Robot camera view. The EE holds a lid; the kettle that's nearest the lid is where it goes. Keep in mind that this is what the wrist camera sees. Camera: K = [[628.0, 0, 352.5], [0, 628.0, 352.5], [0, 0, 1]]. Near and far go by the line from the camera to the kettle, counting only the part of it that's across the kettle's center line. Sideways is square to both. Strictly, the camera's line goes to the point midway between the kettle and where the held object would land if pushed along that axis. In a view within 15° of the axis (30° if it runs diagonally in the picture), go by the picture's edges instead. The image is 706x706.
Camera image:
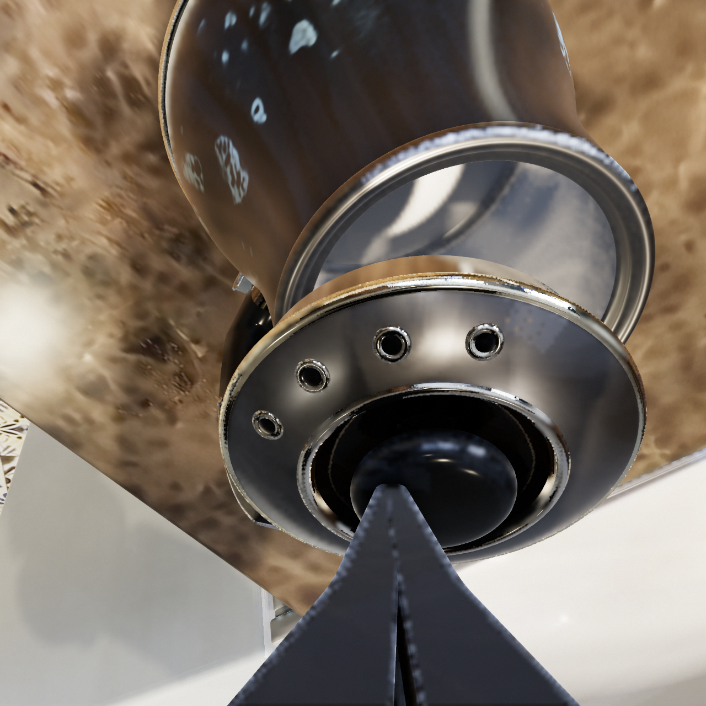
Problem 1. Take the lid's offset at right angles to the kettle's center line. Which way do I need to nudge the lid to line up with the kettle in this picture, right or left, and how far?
Right, 16 mm
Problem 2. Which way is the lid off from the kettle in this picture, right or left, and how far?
Left, 16 mm
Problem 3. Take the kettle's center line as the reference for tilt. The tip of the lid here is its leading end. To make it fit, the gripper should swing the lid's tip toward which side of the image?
Left
